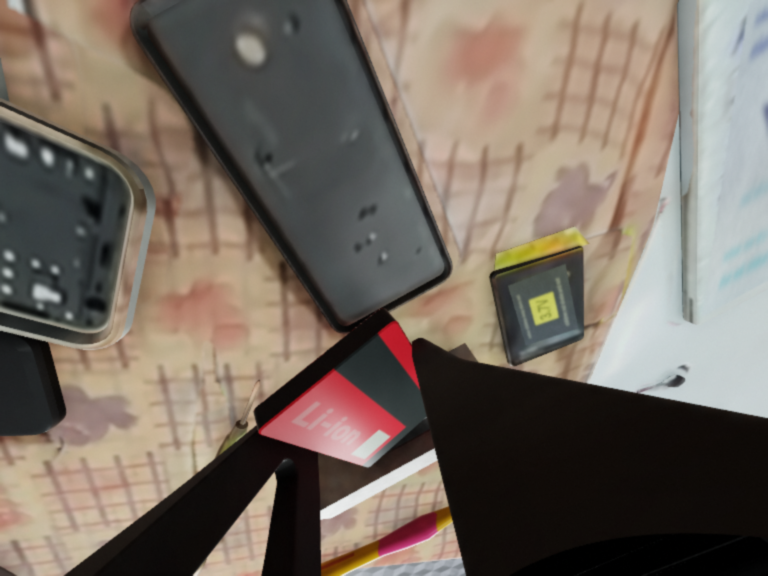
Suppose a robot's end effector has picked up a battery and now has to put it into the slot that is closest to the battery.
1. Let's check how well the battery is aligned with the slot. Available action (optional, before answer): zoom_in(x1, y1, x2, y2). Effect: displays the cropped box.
zoom_in(290, 350, 500, 560)
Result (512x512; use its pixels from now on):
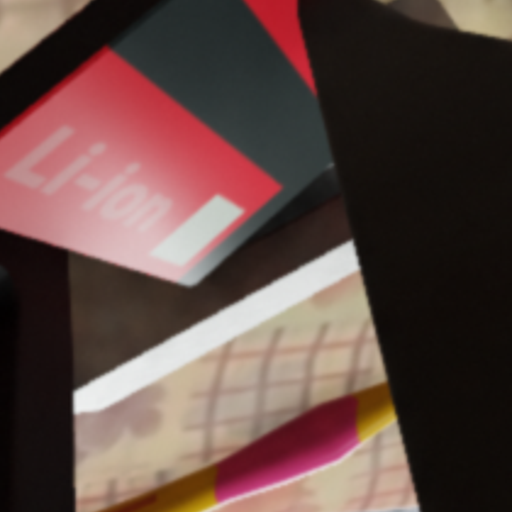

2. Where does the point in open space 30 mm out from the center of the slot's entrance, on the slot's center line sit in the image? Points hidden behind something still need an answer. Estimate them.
(251, 143)

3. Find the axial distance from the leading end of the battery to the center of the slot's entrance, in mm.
7.8 mm

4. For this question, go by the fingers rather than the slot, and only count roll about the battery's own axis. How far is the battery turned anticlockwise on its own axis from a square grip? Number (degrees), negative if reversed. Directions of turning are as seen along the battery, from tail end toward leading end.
17

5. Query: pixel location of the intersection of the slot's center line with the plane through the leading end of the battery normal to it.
(291, 175)

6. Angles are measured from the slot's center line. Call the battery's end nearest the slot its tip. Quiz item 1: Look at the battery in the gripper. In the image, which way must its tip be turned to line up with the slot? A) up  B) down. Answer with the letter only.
A

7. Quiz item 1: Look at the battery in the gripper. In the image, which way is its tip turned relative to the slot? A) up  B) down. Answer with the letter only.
B

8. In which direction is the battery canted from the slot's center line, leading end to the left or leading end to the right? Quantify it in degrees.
right, 1°

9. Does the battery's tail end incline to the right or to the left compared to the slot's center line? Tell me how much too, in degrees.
left, 1°

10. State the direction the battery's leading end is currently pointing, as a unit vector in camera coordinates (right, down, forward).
[0.34, 0.59, 0.74]

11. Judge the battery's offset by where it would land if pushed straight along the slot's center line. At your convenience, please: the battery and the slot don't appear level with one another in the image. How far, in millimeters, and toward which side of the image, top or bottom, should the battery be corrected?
Toward the top, 1.7 mm

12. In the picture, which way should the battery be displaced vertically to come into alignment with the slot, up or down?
Up

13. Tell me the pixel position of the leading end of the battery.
(276, 188)

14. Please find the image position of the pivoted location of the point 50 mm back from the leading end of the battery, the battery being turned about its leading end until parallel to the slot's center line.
(153, 101)

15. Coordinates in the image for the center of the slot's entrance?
(302, 184)

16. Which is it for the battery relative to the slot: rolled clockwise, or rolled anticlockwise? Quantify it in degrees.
anticlockwise, 12°

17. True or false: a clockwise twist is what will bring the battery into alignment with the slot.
True

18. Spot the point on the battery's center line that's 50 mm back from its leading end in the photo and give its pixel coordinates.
(145, 85)

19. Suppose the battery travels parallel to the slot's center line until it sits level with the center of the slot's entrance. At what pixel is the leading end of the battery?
(288, 196)
